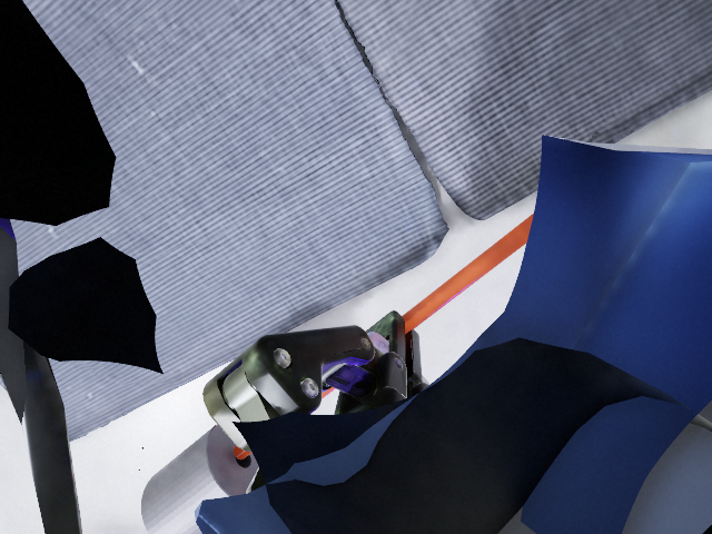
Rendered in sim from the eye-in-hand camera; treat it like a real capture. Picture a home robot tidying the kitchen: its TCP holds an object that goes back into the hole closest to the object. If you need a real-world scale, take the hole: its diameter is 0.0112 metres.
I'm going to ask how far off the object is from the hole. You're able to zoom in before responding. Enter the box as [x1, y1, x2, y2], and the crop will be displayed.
[160, 390, 280, 510]
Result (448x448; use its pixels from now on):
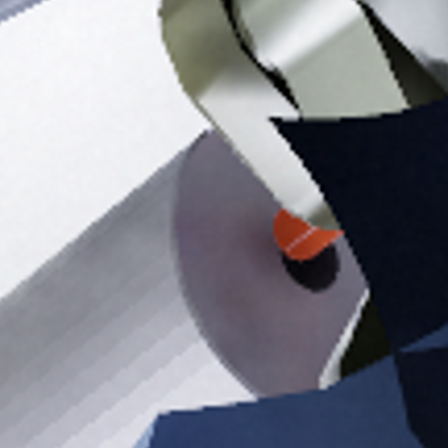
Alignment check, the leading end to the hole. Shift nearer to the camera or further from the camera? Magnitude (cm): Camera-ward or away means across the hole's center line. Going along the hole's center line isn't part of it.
0.2 cm further
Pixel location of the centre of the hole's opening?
(309, 255)
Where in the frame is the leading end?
(295, 233)
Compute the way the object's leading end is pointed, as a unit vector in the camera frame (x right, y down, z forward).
[-0.73, 0.62, 0.29]
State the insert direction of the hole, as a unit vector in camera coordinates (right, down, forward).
[-0.73, 0.62, 0.29]
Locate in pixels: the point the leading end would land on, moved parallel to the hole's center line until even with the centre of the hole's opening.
(289, 238)
